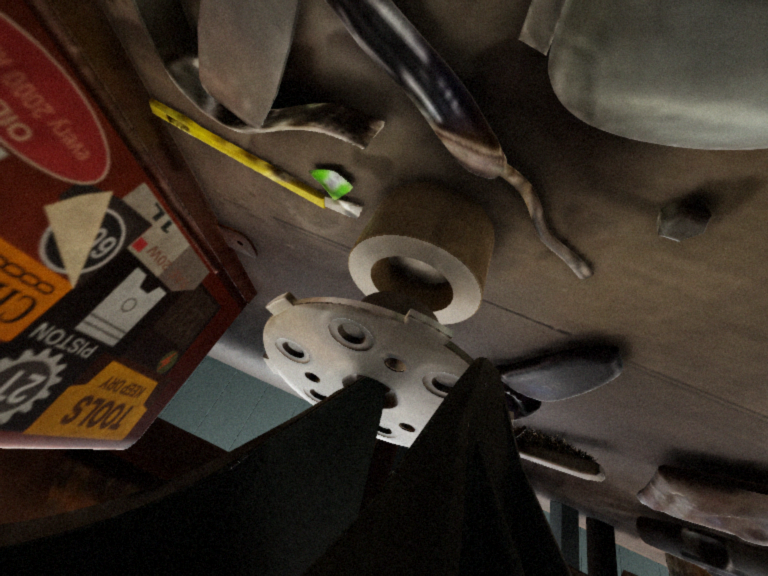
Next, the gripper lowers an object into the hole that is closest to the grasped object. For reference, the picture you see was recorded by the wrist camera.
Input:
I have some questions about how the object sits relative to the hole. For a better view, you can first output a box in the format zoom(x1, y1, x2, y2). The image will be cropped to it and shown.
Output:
zoom(290, 210, 530, 450)
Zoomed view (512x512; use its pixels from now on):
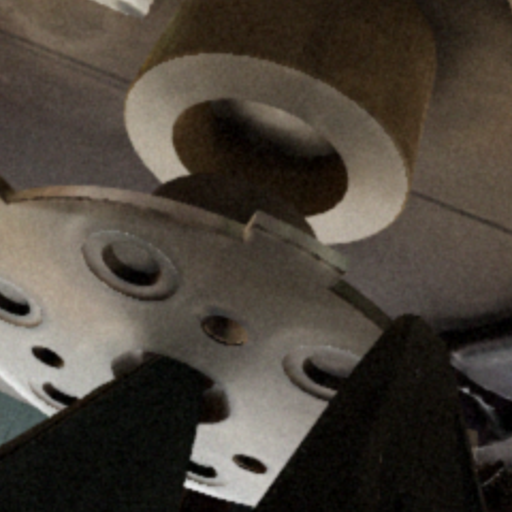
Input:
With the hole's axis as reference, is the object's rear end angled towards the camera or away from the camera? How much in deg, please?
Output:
towards, 13 degrees
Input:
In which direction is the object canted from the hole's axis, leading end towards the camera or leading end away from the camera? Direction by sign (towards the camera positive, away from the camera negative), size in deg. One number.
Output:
-13
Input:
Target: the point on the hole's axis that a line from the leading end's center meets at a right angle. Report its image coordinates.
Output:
x=224, y=241
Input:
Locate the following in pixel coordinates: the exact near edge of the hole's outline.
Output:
x=278, y=108
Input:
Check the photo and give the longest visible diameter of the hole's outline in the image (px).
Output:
185 px
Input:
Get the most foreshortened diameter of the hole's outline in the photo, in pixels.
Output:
105 px
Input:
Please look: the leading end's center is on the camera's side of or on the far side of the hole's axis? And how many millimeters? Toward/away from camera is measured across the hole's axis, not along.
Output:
camera's side, 1 mm
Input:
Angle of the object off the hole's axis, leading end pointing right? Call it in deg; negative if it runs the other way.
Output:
0
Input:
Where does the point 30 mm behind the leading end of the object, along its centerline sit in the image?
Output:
x=190, y=339
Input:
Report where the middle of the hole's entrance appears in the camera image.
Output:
x=256, y=164
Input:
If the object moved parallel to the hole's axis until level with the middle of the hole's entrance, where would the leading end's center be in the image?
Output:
x=260, y=164
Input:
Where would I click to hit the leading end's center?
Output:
x=229, y=241
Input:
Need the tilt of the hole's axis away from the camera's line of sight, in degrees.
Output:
56 degrees
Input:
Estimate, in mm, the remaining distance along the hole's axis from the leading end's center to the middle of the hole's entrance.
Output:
26 mm
